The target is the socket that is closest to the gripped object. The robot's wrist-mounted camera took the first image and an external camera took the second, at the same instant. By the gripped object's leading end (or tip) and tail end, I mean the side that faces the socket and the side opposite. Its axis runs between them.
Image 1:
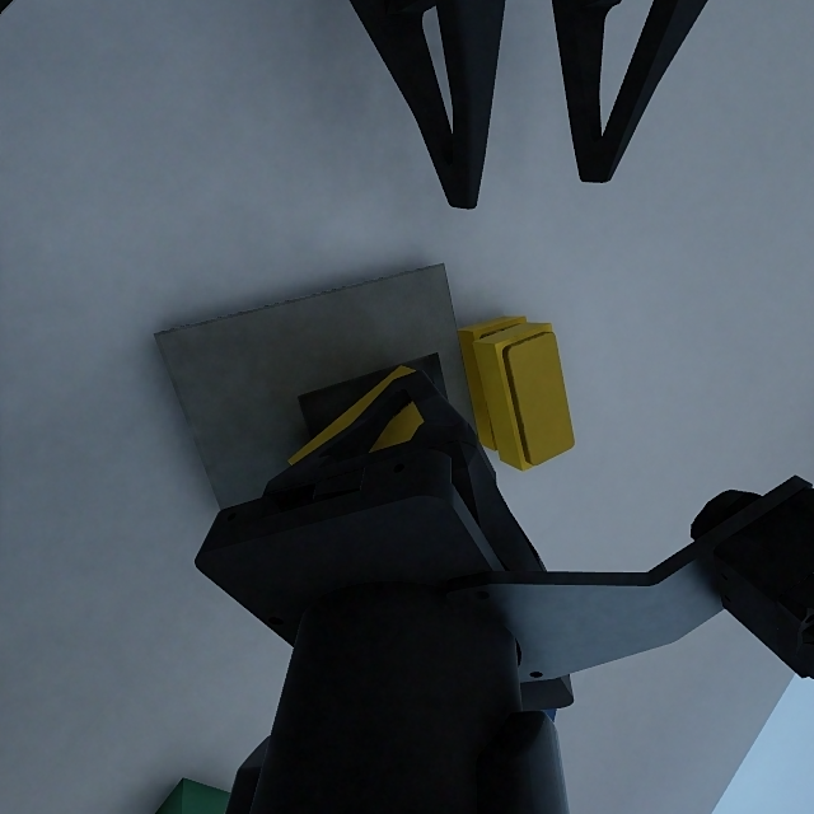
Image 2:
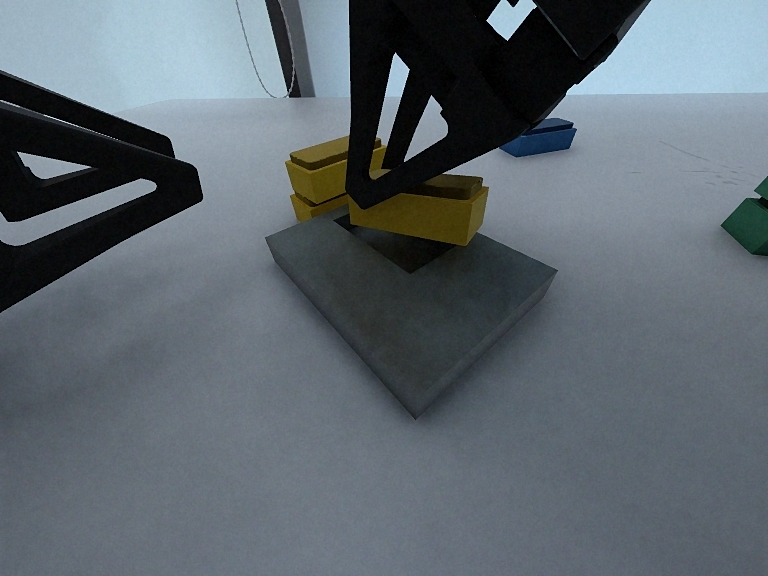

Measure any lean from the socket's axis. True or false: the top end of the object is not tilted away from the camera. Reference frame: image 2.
False
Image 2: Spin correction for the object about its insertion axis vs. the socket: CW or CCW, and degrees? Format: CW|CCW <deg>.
CW 21
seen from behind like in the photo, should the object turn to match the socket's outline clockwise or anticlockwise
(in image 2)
clockwise
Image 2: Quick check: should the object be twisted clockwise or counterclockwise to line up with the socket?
clockwise
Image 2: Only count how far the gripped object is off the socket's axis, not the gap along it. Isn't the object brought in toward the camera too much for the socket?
Yes
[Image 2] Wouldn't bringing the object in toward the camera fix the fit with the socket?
No
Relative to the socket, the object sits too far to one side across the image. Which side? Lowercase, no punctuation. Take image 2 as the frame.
right
